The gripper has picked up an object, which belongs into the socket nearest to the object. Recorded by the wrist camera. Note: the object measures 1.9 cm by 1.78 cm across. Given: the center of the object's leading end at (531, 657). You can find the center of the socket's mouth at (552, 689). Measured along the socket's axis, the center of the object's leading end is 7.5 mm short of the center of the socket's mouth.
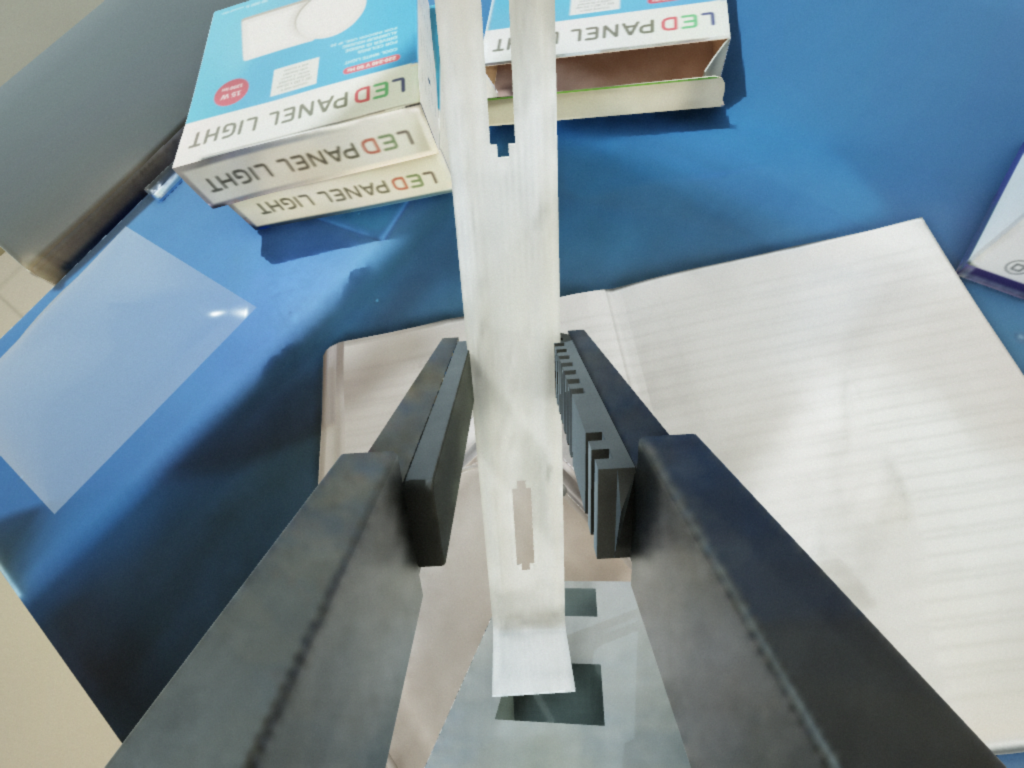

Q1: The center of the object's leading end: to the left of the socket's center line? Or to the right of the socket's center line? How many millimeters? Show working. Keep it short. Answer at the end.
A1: Leading end at (531, 657), socket at (552, 689)
Gap along the axis ≈ 7.5 mm
Pushed straight in, it lands at (533, 689)
Its miss has a component of 19.3 px to the left
Scale that way ≈ 4.07 px/mm
Offset = 19.3 / 4.07 = 4.7 mm
Final answer: 4.7 mm left
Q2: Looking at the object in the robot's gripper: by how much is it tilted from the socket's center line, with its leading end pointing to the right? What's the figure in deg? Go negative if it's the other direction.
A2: 0
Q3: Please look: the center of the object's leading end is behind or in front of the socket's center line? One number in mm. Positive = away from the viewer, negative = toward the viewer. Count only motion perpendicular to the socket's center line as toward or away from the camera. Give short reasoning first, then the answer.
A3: Leading end at (531, 657), socket at (552, 689)
Gap along the axis ≈ 7.5 mm
Pushed straight in, it lands at (533, 689)
Its miss has a component of 0.6 px away from the viewer
Scale that way ≈ 2.58 px/mm
Offset = 0.6 / 2.58 = 0.2 mm
Final answer: 0.2
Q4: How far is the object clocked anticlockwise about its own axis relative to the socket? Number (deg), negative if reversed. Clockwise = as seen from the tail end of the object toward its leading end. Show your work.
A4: Across its leading end, its midline runs from (493, 660) to (569, 655)
Matched to the socket, that would run from (493, 654) to (570, 661)
So it's rolled about 9° anticlockwise
Final answer: 9
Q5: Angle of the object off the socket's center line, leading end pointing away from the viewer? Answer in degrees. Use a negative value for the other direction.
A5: 24
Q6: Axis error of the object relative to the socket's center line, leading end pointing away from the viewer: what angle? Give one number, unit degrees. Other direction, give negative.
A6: 24
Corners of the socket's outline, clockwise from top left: (511, 661), (600, 664), (604, 725), (494, 719)
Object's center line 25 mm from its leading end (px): (527, 578)
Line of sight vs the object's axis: 38 degrees
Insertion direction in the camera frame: [0.05, 1.00, -0.07]
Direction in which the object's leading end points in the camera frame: [0.05, 0.94, 0.35]
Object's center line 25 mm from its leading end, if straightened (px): (525, 554)
